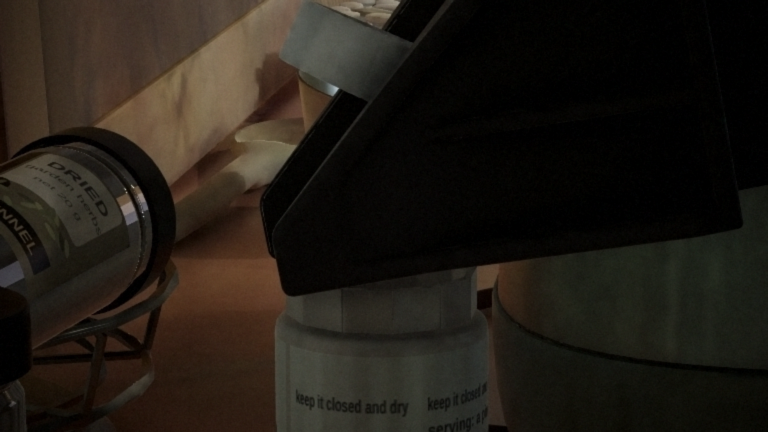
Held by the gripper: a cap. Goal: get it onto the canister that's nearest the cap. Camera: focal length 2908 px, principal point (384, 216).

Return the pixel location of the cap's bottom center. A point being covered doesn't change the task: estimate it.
(382, 102)

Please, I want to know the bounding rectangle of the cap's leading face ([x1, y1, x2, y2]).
[278, 57, 487, 148]

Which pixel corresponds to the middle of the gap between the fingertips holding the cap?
(271, 244)

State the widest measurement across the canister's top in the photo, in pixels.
189 px

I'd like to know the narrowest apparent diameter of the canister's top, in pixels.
42 px

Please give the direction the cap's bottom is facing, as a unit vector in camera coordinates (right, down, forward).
[-0.40, 0.91, 0.07]

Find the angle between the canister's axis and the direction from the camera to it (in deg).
77°

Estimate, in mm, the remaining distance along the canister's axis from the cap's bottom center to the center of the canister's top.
33.1 mm

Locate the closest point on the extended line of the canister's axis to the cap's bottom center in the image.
(381, 94)

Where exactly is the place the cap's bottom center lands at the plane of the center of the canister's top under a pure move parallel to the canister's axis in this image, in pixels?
(383, 280)

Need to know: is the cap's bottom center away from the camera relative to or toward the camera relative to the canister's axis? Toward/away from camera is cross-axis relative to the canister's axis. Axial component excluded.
Toward

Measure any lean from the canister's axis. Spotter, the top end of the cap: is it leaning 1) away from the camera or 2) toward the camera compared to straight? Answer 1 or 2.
1

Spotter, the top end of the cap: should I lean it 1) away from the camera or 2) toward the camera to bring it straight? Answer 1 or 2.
2

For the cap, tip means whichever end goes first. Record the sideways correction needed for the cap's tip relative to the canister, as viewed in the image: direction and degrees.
Right, 24°

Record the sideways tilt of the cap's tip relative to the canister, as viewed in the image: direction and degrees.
Left, 24°

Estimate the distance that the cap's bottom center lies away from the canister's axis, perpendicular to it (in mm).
9.3 mm
